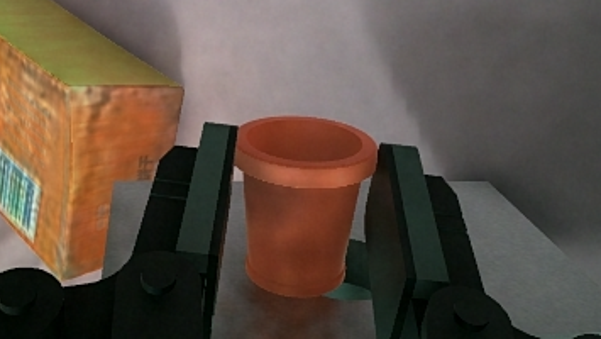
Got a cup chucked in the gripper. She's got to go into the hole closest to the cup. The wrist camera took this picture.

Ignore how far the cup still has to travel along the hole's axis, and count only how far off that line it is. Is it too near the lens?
Yes
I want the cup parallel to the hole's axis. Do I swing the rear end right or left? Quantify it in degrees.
right, 0.5°
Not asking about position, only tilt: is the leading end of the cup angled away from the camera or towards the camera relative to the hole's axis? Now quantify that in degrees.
away, 0.8°
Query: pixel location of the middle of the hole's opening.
(341, 266)
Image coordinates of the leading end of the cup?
(294, 270)
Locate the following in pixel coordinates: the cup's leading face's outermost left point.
(245, 265)
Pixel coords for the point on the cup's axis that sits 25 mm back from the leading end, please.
(302, 160)
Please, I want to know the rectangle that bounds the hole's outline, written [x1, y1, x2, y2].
[281, 236, 403, 300]
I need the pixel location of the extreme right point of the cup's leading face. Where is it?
(345, 276)
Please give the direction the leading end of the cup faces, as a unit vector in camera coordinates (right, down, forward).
[-0.05, 0.97, 0.22]
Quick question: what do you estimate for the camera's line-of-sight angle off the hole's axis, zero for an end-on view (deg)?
61.3°
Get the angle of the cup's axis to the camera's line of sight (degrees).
59.9°
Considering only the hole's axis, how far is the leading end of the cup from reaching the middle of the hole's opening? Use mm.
1.9 mm
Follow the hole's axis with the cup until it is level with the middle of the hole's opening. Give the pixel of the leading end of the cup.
(294, 278)
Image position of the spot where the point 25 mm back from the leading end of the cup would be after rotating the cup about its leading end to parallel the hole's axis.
(303, 159)
